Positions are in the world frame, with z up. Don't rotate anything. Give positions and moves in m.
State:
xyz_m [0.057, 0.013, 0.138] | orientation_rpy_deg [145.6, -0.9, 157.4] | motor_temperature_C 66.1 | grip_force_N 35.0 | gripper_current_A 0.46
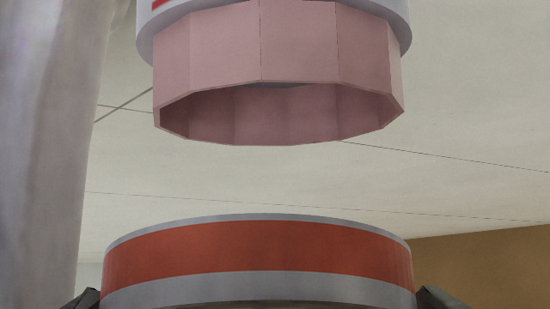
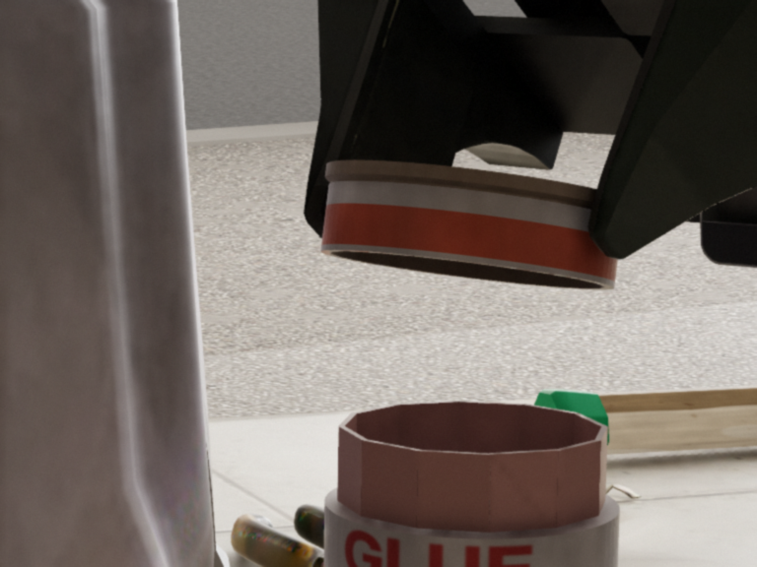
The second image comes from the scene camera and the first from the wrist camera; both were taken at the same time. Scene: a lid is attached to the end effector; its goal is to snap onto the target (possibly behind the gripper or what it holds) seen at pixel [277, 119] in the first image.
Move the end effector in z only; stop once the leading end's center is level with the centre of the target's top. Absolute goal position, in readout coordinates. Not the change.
[0.057, 0.013, 0.103]
